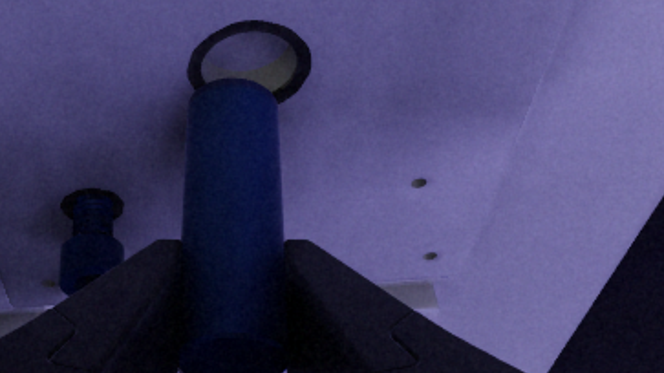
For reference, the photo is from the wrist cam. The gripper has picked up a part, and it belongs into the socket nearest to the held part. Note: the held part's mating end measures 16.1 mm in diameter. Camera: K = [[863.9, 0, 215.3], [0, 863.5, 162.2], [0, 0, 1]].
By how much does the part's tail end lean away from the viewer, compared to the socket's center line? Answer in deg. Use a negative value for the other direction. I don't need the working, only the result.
-1

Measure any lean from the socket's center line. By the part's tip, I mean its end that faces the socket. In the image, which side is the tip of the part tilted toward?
Right

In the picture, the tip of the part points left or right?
right

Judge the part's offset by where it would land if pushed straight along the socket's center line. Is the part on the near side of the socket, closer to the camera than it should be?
No

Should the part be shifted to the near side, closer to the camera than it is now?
Yes

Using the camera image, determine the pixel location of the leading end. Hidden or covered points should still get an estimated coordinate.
(232, 108)

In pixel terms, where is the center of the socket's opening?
(249, 68)

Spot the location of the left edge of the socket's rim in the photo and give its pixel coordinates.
(200, 75)

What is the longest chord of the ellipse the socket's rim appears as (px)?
97 px

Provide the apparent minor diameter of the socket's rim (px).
69 px

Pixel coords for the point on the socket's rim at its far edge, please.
(253, 101)

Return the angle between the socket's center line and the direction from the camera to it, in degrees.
45 degrees

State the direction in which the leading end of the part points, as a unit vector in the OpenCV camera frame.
[0.02, -0.76, 0.65]

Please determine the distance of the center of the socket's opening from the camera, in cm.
15.3 cm

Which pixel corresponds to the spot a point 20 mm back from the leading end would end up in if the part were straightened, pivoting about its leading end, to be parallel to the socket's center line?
(244, 198)

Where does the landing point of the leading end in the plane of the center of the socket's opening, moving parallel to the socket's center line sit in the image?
(230, 89)
